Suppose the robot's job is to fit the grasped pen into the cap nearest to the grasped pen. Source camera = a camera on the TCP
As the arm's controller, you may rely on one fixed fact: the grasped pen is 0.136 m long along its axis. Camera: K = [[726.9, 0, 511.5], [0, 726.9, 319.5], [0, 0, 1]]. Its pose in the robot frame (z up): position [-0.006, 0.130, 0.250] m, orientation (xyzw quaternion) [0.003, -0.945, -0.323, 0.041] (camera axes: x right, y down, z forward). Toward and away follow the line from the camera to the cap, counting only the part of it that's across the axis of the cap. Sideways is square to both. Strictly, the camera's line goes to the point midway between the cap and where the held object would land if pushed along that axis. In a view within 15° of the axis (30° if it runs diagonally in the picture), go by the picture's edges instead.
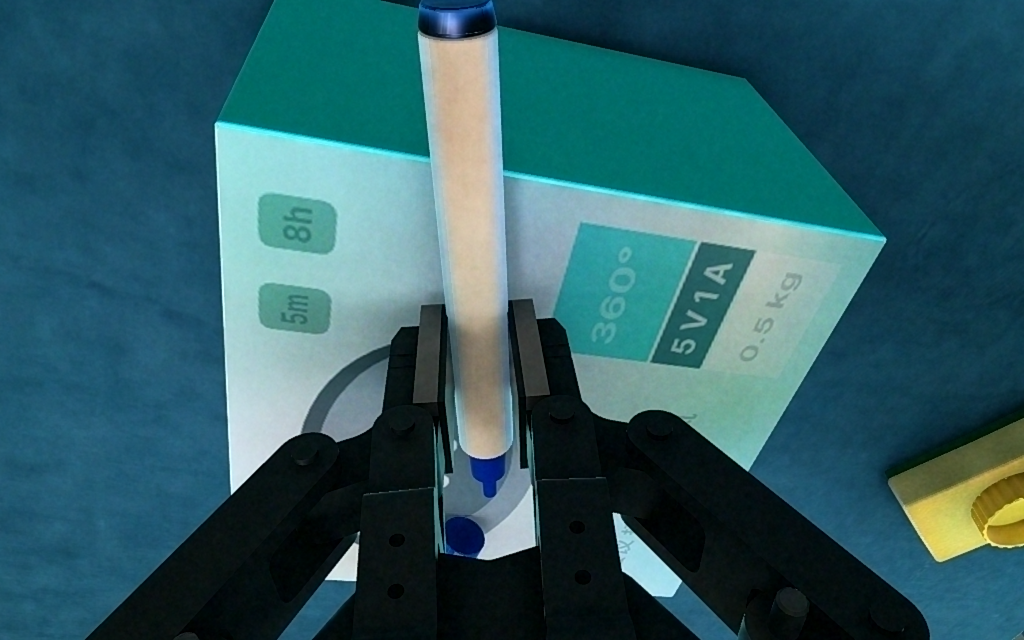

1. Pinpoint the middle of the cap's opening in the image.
[463, 535]
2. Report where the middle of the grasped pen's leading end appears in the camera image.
[490, 492]
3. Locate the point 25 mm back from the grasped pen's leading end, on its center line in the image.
[485, 432]
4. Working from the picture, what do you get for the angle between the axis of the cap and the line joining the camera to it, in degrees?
40
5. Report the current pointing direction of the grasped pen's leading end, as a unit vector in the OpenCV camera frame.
[0.03, 0.80, 0.60]
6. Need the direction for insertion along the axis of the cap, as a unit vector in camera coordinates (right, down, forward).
[-0.35, 0.75, 0.55]
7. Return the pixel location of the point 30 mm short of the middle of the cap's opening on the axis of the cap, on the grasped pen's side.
[496, 474]
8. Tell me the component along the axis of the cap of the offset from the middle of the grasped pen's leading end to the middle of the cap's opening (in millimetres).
24
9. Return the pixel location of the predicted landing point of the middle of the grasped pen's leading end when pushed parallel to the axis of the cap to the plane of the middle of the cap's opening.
[464, 540]
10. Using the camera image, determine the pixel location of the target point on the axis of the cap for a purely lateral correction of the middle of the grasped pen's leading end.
[489, 486]
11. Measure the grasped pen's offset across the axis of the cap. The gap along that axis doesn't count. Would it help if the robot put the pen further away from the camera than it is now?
Yes
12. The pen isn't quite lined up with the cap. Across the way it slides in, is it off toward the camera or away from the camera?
toward
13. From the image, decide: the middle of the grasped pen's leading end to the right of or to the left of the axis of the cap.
right
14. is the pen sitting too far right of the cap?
yes
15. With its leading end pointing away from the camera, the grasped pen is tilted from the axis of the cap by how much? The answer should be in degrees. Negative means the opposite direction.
9
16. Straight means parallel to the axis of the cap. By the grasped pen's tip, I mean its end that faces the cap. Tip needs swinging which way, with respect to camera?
Toward the camera.
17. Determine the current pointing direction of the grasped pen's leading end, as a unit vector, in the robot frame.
[-0.06, 1.00, 0.02]
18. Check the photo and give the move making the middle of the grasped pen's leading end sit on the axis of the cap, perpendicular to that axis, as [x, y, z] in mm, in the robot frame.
[0.0, 0.0, -2.0]
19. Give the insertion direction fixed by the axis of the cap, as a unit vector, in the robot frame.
[0.32, 0.95, 0.00]
